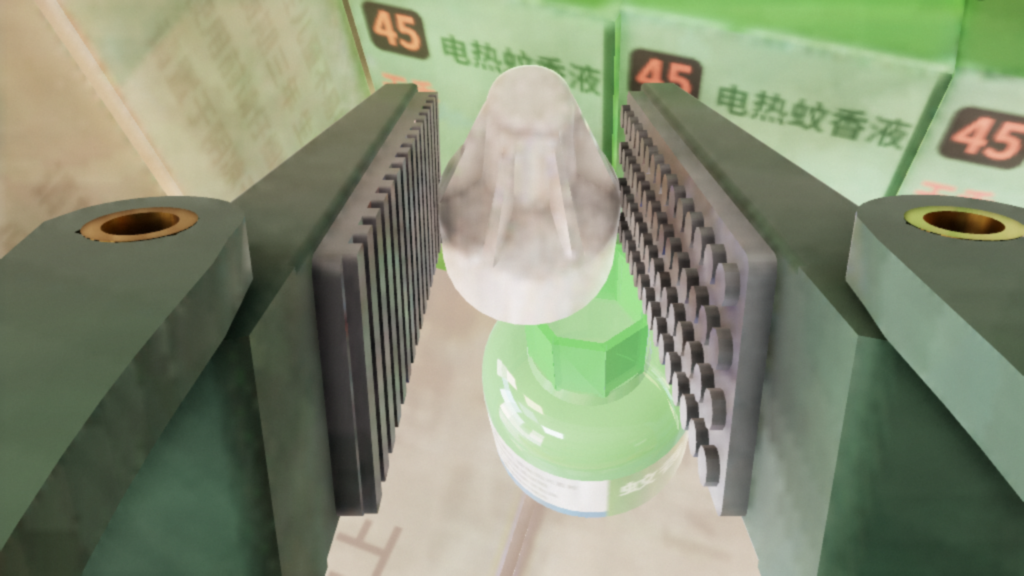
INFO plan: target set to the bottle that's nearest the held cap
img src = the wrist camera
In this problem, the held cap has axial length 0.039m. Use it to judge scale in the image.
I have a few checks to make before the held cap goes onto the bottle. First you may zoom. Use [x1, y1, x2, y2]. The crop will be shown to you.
[340, 0, 830, 490]
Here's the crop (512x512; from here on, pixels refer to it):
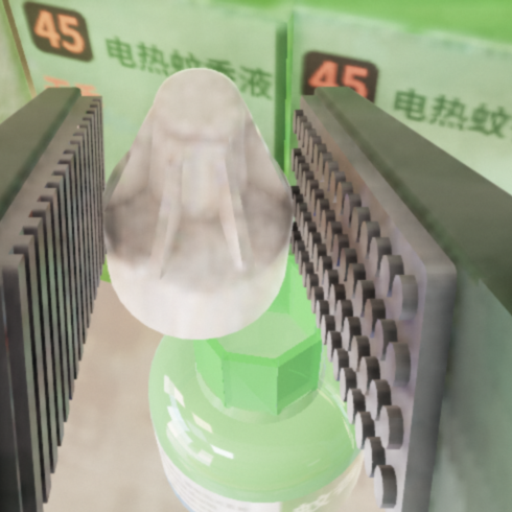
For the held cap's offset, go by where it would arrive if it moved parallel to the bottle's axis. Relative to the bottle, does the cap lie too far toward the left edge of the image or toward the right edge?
It lies too far toward the left edge.
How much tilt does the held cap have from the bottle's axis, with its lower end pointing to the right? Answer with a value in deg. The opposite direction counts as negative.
-3.6
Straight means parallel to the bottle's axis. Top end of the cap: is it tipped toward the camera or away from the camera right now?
toward
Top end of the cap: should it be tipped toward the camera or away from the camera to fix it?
away
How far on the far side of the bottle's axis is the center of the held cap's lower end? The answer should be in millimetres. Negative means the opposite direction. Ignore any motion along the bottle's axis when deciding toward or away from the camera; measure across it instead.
6
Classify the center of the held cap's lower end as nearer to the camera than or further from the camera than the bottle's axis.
further
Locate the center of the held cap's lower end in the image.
(196, 257)
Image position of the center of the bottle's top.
(260, 306)
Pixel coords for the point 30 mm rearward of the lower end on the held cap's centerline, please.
(197, 145)
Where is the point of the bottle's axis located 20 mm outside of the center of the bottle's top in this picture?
(259, 227)
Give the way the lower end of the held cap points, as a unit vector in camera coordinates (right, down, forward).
[0.01, 0.40, 0.92]
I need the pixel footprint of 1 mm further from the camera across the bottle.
5.6
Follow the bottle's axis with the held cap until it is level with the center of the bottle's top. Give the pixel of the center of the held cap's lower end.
(199, 276)
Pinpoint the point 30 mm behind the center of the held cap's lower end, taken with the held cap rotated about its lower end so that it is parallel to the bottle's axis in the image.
(181, 116)
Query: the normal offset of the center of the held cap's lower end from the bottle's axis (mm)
11 mm
